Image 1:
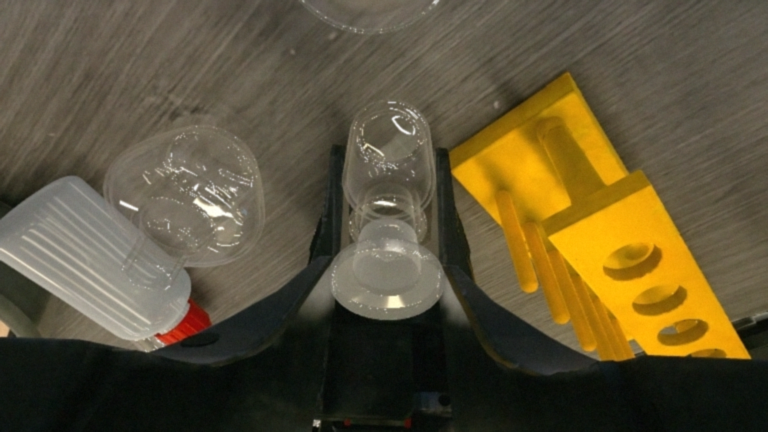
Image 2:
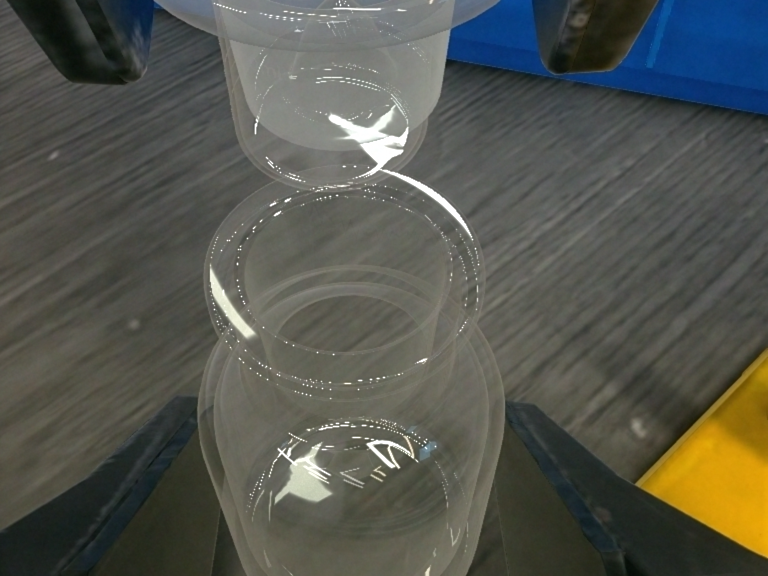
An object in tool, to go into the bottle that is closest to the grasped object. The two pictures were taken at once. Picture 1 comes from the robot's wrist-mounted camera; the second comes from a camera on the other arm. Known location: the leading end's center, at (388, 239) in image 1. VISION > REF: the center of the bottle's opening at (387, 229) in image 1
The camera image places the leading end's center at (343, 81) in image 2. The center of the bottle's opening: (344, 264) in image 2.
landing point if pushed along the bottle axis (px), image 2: (347, 192)
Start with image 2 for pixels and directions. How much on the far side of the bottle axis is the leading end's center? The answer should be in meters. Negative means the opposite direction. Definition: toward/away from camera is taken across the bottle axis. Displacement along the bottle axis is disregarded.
0.0113
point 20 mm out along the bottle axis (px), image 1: (386, 264)
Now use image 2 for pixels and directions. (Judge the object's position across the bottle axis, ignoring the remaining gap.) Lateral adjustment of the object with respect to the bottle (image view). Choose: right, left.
Left
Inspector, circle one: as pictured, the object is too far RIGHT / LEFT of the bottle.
Right
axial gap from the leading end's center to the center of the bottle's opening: 0.0177 m
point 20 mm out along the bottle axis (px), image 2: (337, 140)
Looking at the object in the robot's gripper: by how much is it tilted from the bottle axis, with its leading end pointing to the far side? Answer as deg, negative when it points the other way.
-1
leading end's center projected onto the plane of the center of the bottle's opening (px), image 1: (388, 208)
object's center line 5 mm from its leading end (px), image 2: (340, 43)
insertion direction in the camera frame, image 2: [0.00, 0.59, 0.81]
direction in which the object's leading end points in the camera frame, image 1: [0.04, -0.64, 0.77]
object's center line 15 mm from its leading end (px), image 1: (386, 269)
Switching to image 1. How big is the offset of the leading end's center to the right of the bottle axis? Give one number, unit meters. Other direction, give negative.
0.0003
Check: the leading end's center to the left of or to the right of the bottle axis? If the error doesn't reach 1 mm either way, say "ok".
ok
